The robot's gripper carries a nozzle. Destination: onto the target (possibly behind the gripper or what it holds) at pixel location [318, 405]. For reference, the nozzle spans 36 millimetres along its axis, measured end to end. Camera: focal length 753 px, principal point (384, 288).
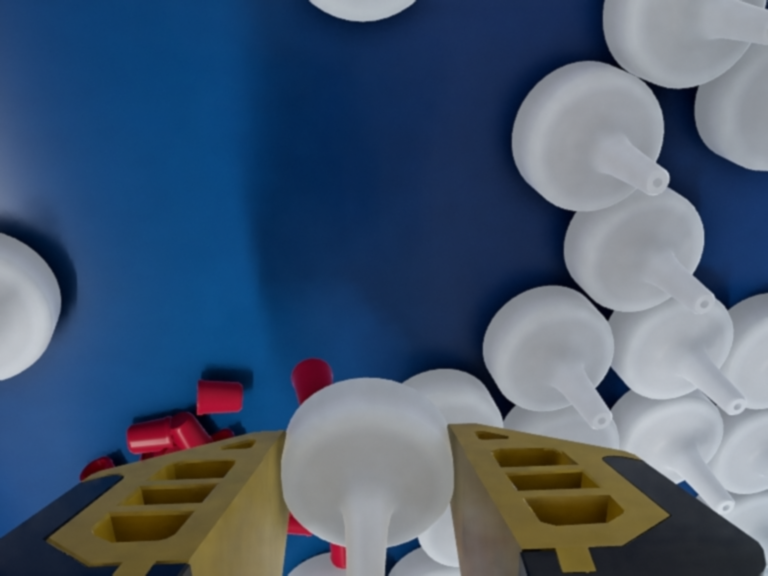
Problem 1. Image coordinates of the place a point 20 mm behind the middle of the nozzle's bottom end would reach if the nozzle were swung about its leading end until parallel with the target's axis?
(390, 522)
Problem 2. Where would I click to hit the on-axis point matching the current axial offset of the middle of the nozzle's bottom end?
(322, 424)
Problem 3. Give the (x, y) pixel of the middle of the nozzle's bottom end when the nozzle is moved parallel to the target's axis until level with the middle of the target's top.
(362, 428)
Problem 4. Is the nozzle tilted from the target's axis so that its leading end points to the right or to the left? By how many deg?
11° right
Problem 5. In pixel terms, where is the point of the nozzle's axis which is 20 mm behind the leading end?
(366, 521)
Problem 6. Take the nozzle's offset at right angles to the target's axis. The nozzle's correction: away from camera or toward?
Toward the camera.
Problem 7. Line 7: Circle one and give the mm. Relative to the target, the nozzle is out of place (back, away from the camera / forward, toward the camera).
Back, away from the camera, 8.2 mm
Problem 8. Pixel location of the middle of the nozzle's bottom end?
(368, 447)
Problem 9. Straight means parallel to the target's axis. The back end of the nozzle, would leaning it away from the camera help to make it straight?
Yes
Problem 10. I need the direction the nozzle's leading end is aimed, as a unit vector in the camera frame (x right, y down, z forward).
[0.00, -0.44, 0.90]
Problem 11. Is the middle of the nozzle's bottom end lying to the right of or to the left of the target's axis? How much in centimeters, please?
0.73 cm right
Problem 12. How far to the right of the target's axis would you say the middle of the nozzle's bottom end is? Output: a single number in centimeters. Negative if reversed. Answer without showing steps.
0.73
